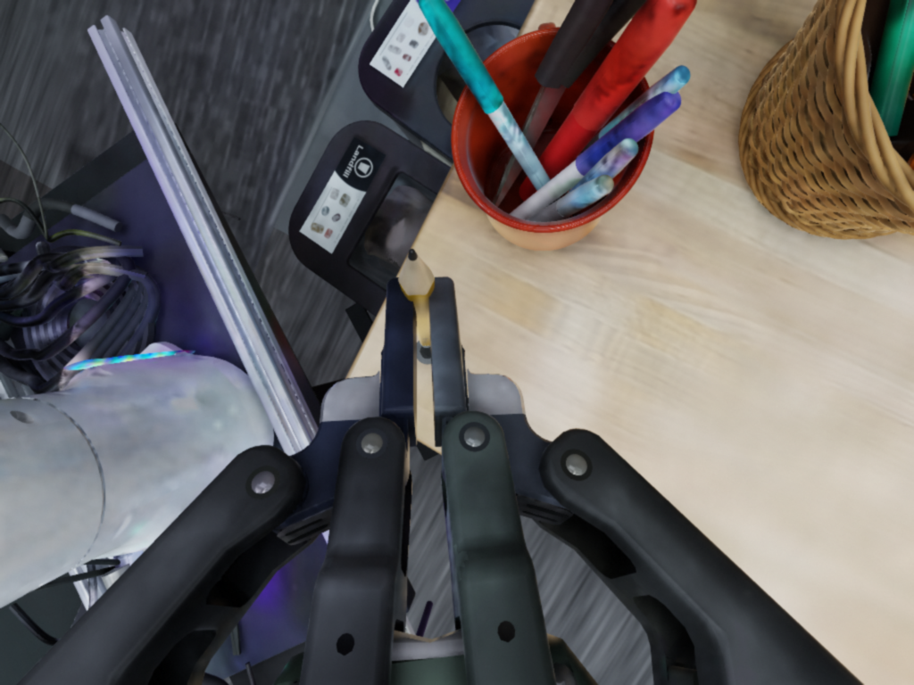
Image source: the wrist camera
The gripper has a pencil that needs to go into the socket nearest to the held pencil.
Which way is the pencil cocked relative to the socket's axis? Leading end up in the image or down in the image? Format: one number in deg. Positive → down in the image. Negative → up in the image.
8
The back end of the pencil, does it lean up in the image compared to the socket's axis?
yes
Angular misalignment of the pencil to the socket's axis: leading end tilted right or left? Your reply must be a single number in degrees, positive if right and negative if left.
-13
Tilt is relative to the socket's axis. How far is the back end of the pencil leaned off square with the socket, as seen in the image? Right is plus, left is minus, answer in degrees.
13°
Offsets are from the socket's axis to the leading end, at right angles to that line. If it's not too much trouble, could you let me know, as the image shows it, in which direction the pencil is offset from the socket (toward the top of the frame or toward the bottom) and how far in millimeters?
Toward the top of the frame, 6.0 mm
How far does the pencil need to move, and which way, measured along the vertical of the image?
6.0 mm toward the bottom
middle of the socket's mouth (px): x=427, y=351
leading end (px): x=426, y=341
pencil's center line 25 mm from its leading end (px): x=425, y=337
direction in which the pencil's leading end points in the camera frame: [-0.06, 0.09, 0.99]
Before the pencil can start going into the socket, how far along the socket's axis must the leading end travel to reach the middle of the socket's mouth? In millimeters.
Hard to tell from nearly end-on: roughly 0 to 26 mm. A look from the side would help.
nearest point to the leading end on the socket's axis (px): x=424, y=351
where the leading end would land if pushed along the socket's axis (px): x=429, y=341
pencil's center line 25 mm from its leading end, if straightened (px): x=414, y=343
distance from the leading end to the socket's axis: 6.1 mm
